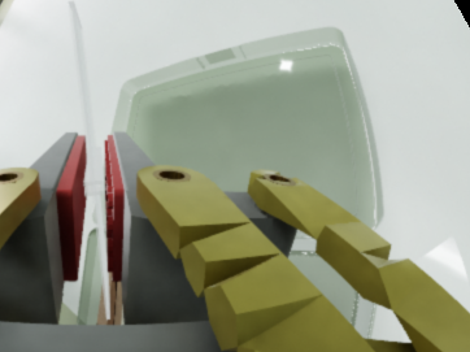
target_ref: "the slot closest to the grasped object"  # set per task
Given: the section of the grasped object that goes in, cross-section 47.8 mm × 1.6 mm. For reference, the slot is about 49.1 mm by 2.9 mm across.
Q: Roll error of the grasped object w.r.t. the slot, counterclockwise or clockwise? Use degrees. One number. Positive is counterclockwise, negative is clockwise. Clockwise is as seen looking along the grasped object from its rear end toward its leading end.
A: +5
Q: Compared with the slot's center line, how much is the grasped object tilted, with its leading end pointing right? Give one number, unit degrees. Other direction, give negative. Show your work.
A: Leading end at [107, 284]
50 mm back along its center line: [96, 180]
If it were straight, that would be at [98, 179]
The difference has a component of 2.1 px left
At about 2.62 px/mm, that's 2.1 / 2.62 = 0.8 mm
Its rear end leans asin(0.8 / 50) = 1° that way, so its leading end points right
So: +1
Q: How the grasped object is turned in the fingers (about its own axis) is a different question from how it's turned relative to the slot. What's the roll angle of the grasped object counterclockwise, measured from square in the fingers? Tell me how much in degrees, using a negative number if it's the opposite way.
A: 0
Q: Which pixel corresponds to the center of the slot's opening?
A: [113, 288]
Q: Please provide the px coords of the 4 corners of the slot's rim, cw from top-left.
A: [113, 258], [118, 258], [114, 326], [106, 326]
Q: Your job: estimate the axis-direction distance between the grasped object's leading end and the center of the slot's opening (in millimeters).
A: 1.4
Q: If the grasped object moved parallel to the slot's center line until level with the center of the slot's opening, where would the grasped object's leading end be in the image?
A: [107, 286]
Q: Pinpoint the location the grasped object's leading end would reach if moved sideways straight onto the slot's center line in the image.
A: [113, 285]
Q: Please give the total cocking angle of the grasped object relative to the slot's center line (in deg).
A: 1
